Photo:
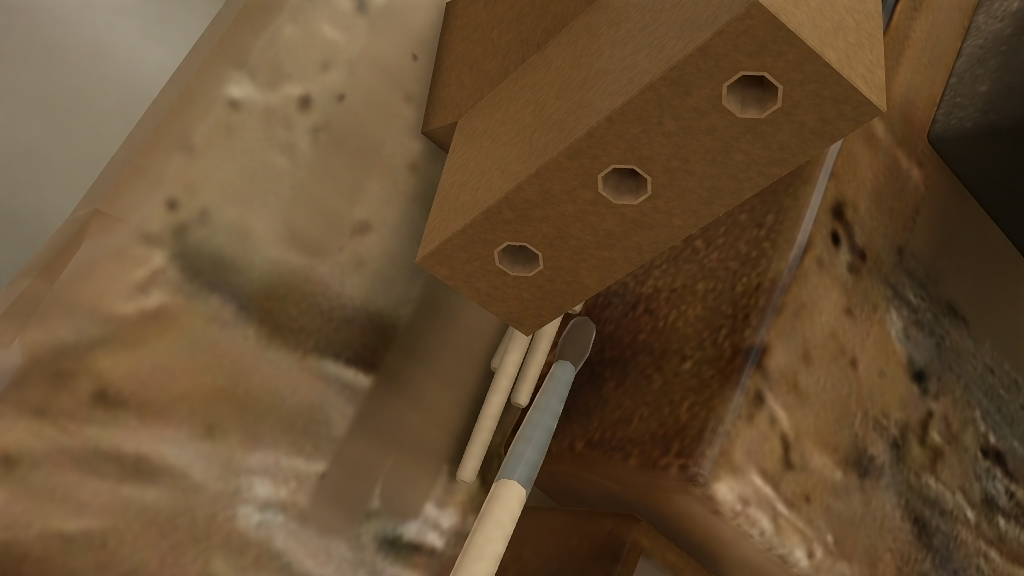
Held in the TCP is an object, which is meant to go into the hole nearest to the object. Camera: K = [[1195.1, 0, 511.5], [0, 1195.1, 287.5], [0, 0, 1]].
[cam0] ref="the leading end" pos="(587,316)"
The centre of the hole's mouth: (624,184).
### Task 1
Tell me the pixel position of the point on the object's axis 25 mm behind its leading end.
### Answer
(554,391)
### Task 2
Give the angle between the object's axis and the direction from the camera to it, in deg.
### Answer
37
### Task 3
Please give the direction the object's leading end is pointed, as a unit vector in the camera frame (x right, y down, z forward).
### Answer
[0.29, -0.53, 0.79]
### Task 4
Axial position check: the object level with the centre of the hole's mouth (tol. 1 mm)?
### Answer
no
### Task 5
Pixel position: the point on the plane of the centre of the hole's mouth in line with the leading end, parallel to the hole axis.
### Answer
(609,191)
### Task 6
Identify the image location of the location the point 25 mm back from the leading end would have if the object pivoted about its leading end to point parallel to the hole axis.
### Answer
(570,418)
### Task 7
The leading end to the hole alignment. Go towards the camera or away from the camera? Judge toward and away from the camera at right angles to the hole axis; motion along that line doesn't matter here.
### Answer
towards
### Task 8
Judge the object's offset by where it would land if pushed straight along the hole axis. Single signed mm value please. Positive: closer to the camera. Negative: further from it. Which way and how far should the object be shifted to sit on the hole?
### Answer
3
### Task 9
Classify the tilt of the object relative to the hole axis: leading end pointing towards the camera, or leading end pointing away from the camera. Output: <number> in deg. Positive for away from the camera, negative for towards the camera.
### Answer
14
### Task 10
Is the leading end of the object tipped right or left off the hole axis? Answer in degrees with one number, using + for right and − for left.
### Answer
8
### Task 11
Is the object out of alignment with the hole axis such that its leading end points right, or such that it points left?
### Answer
right
